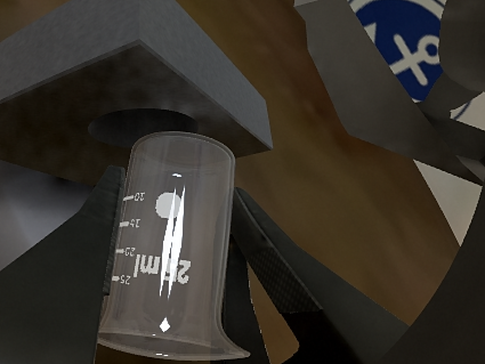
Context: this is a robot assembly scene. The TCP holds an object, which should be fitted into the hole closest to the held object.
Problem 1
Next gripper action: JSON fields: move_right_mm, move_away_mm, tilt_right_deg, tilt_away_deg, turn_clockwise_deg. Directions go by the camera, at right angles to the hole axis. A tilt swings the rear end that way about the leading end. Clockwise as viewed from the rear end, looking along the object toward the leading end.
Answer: {"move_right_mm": -12.4, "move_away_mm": -4.4, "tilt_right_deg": 11, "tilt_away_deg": 5, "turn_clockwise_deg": 0}
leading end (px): (184, 149)
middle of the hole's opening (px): (143, 131)
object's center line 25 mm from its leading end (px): (173, 228)
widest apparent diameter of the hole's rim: 111 px
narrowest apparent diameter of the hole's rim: 40 px
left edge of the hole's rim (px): (89, 132)
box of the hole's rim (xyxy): [88, 108, 198, 148]
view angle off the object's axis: 68 deg
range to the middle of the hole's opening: 11.2 cm
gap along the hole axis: 5.2 mm
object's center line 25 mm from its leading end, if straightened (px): (189, 230)
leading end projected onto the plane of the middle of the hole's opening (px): (183, 134)
